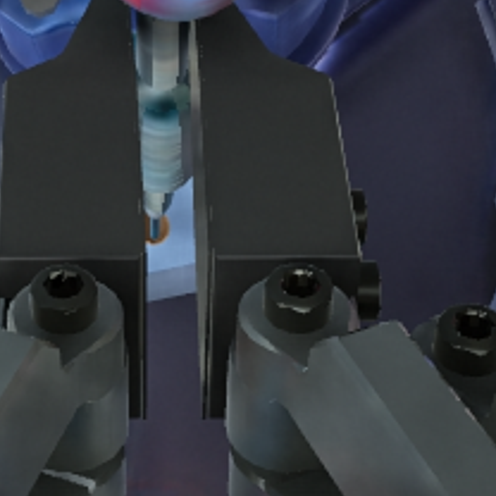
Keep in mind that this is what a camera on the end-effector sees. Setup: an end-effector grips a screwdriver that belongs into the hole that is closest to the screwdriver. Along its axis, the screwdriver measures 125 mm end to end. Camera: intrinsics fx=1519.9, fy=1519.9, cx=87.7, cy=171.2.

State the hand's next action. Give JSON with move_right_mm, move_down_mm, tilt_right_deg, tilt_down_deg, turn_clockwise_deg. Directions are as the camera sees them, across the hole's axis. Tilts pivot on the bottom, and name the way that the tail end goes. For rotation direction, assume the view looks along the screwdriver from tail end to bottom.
{"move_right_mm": -0.1, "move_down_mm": -3.7, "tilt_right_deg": 0, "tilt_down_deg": 1, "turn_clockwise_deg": 0}
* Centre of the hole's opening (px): (153,226)
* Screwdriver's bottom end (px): (154,238)
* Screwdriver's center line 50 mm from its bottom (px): (156,143)
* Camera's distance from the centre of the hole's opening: 27.0 cm

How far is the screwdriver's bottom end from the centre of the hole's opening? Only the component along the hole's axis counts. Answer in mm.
Can't tell exactly from nearly end-on: roughly 0 to 26 mm. A side view would settle it.
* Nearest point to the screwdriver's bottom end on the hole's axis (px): (153,217)
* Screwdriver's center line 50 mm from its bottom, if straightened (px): (159,151)
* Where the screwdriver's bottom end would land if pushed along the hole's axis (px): (154,246)
